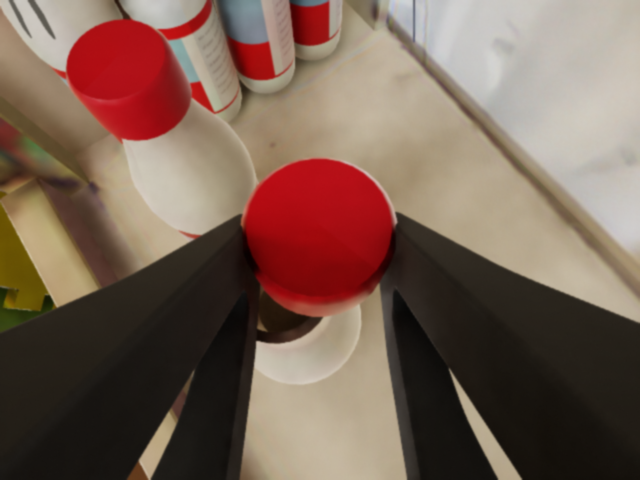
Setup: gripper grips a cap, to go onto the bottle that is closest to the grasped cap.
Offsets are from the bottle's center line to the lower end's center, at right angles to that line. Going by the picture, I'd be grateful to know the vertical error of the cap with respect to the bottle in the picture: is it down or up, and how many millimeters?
Up, 6.4 mm
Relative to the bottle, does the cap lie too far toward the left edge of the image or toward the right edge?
It lies too far toward the right edge.
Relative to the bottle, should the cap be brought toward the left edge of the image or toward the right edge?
It should be brought toward the left edge.
